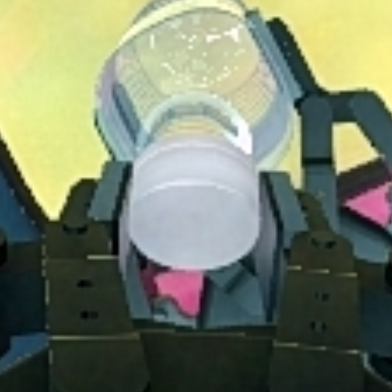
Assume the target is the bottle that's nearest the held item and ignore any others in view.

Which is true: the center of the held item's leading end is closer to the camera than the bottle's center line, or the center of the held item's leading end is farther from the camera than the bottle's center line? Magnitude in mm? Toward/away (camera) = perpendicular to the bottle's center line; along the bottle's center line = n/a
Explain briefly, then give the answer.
Leading end at (195,180), bottle at (193,163)
Gap along the axis ≈ 7.8 mm
Pushed straight on, it lands at (195,170)
Its miss has a component of 7.1 px farther from the camera
Scale that way ≈ 3.67 px/mm
Offset = 7.1 / 3.67 = 1.9 mm
=> Farther, 1.9 mm
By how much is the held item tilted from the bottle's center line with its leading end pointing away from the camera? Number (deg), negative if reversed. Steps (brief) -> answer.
If it were straight, the held item would be seen about 19° from end-on
It's seen about 45° from end-on
Its tail end leans 45 - 19 = 26° farther from the camera, so its leading end points closer to the camera
=> -26
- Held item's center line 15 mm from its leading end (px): (193,224)
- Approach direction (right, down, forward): [-0.03, -0.28, 0.96]
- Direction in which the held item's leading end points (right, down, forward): [-0.01, -0.66, 0.75]
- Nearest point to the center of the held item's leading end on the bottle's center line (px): (193,173)
